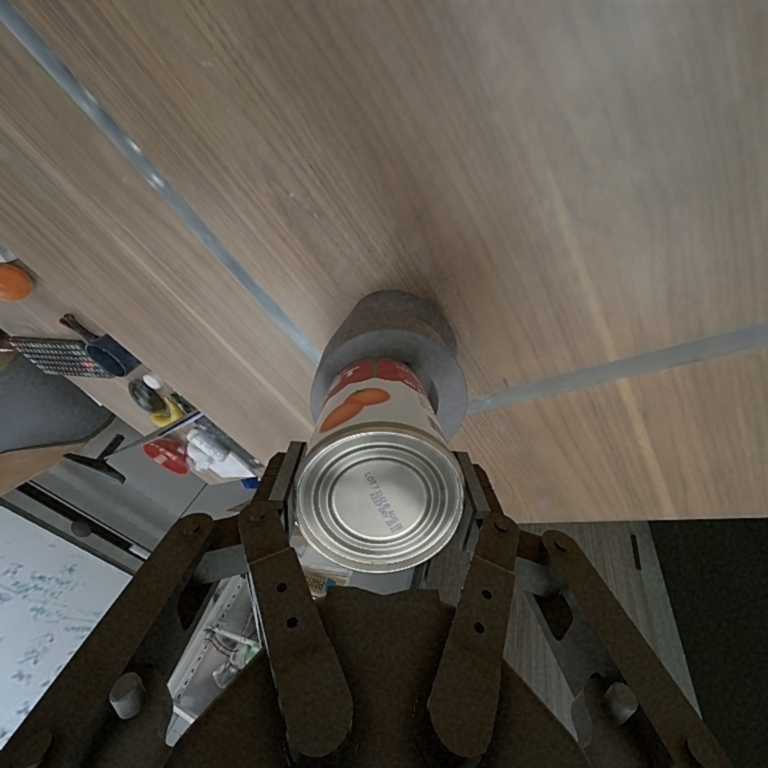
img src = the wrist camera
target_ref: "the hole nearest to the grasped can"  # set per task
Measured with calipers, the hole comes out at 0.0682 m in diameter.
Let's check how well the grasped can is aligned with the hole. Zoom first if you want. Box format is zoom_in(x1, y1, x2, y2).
zoom_in(180, 290, 510, 620)
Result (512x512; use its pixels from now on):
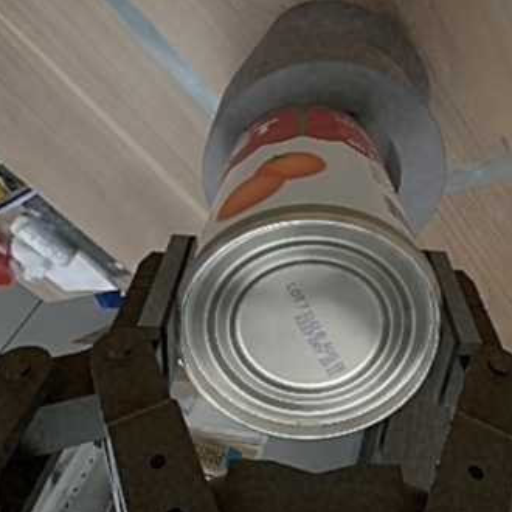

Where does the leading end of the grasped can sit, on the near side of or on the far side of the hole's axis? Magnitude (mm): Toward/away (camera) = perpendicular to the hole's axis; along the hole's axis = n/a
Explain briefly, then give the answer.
Leading end at (304, 177), hole at (325, 180)
Gap along the axis ≈ 5.0 mm
Pushed straight in, it lands at (304, 172)
Its miss has a component of 10.2 px to the near side
Scale that way ≈ 1.98 px/mm
Offset = 10.2 / 1.98 = 5.2 mm
Final answer: near side, 5.2 mm

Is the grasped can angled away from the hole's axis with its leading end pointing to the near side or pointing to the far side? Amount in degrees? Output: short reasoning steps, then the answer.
Leading end at (304, 177)
50 mm back along its center line: (306, 234)
If it were straight, that would be at (309, 248)
The difference has a component of 13.7 px to the near side
At about 2.41 px/mm, that's 13.7 / 2.41 = 5.7 mm
Its back end leans asin(5.7 / 50) = 7° that way, so its leading end points to the far side
Final answer: far side, 7 degrees

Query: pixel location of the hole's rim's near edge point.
(319, 108)

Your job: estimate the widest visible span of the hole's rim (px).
152 px

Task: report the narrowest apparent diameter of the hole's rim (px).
133 px

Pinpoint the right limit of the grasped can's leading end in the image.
(382, 170)

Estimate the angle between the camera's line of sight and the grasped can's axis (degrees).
23 degrees

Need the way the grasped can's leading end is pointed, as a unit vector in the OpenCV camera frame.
[-0.03, -0.33, 0.94]
